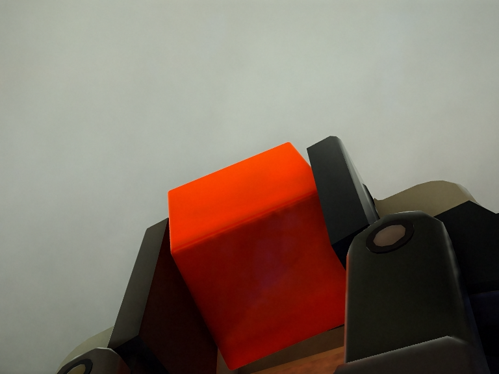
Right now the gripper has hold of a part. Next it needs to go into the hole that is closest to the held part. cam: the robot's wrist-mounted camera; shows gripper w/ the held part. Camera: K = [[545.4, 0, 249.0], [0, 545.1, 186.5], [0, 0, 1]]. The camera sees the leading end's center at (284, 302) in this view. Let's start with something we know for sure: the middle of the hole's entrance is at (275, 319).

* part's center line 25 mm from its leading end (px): (244, 206)
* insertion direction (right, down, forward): [0.35, 0.89, 0.30]
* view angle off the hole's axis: 59°
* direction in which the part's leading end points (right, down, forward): [0.34, 0.86, 0.38]
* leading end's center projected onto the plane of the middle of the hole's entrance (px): (289, 314)
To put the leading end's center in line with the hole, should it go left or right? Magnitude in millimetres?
left, 3 mm
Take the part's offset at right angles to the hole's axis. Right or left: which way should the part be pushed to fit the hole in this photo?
It should be pushed to the left.
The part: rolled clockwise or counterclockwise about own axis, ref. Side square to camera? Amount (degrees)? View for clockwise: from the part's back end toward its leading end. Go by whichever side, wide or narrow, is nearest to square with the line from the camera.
0°
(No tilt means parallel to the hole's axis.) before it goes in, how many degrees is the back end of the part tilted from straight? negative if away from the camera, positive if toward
+5°
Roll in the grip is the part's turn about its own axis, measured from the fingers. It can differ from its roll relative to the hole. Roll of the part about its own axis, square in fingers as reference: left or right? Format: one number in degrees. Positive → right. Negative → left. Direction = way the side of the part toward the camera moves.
+10
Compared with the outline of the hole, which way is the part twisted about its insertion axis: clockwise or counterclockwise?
It's twisted counterclockwise.
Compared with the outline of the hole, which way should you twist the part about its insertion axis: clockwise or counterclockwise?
Twist it clockwise.
